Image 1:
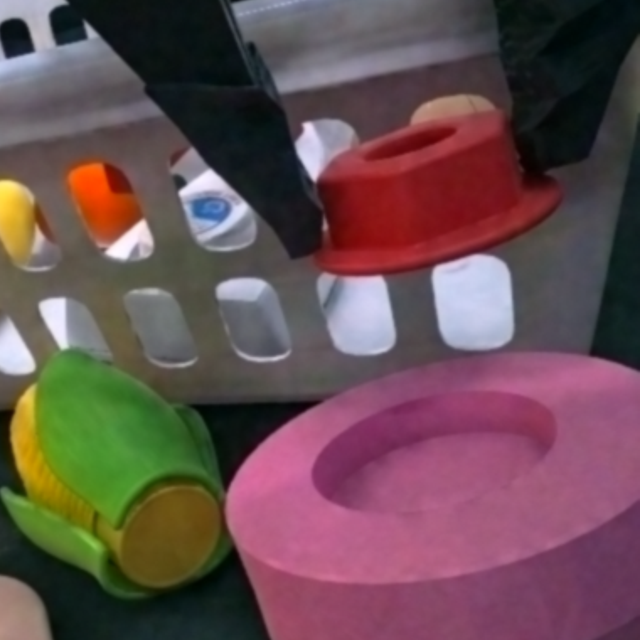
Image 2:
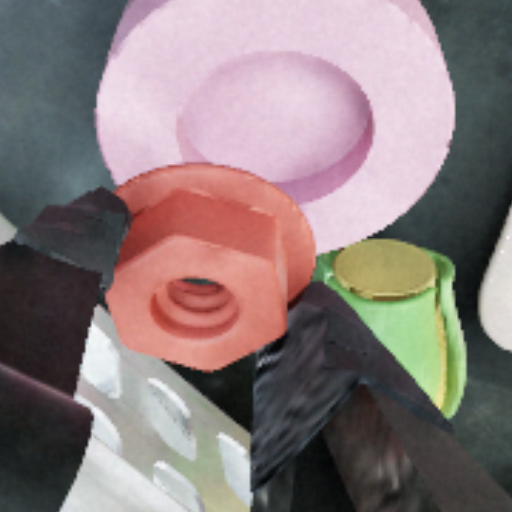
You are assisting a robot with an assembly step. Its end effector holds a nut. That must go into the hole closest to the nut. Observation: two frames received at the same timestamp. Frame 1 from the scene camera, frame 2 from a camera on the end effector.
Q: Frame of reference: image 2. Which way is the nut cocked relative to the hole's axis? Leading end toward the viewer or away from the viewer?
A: Away
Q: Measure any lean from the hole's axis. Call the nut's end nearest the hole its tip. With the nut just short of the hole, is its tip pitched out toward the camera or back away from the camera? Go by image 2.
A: Back away from the camera
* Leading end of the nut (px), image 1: [430, 228]
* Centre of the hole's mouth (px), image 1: [427, 446]
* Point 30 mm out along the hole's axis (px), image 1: [366, 263]
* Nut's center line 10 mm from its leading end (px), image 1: [413, 162]
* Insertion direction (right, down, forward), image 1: [0.38, 0.89, 0.24]
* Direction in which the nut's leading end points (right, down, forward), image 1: [0.36, 0.88, 0.31]
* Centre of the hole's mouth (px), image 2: [275, 134]
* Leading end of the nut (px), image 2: [201, 251]
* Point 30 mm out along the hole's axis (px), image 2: [275, 254]
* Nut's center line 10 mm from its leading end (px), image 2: [195, 296]
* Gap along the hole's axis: 30.5 mm
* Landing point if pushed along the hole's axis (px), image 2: [212, 130]
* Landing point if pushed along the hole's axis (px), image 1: [487, 413]
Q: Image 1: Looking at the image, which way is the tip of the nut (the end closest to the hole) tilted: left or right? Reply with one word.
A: left
